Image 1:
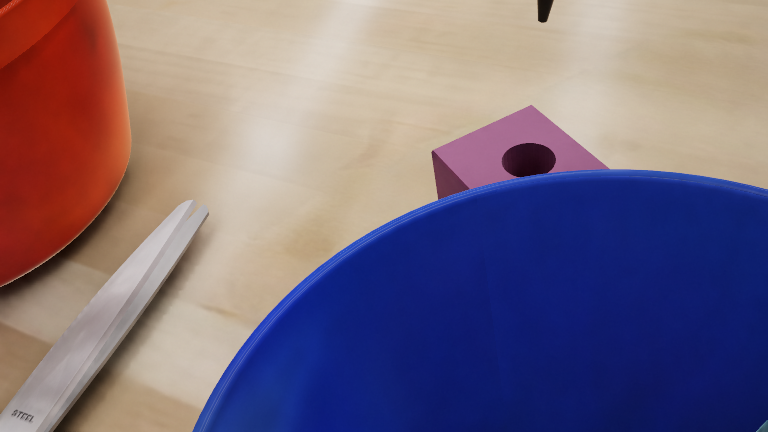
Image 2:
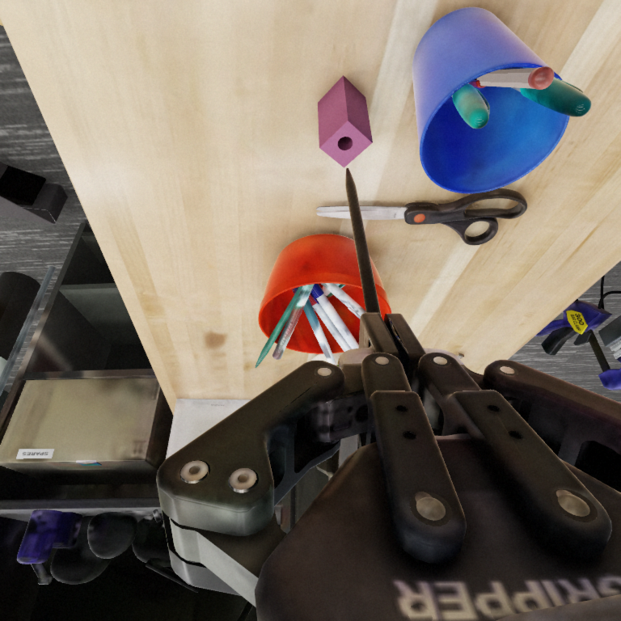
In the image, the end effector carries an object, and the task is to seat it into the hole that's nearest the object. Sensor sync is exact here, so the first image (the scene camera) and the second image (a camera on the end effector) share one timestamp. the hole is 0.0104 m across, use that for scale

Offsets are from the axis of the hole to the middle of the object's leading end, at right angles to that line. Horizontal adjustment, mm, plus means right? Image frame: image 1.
-3.0 mm
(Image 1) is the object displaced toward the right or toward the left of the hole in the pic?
toward the right
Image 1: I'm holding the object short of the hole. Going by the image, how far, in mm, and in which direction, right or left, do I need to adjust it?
3.0 mm, left
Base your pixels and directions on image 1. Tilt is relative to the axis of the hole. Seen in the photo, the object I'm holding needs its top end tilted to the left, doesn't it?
Yes
